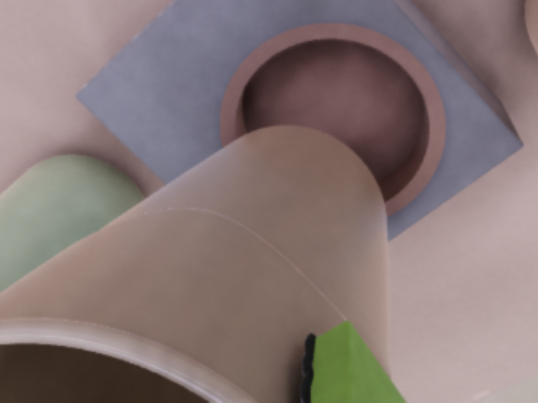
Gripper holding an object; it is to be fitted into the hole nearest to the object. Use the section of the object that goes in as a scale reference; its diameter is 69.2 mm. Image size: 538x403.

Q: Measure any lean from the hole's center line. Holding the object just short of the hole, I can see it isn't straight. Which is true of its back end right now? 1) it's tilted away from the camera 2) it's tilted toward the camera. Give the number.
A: 2

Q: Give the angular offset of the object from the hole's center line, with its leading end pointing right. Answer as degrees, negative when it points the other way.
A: 8

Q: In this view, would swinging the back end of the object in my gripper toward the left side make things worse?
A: Yes

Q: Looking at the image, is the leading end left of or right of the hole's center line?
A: left

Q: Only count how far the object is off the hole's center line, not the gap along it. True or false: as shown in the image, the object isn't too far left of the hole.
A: False

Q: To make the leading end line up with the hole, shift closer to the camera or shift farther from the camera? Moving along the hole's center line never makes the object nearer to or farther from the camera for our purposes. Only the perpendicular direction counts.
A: closer

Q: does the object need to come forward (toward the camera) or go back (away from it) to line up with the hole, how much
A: forward, 25.1 mm
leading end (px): [291, 216]
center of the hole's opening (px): [331, 130]
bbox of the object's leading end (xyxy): [202, 124, 386, 304]
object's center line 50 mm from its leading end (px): [258, 278]
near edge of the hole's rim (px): [341, 39]
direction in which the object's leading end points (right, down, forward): [0.21, -0.14, 0.97]
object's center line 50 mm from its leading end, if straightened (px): [278, 309]
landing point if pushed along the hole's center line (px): [295, 187]
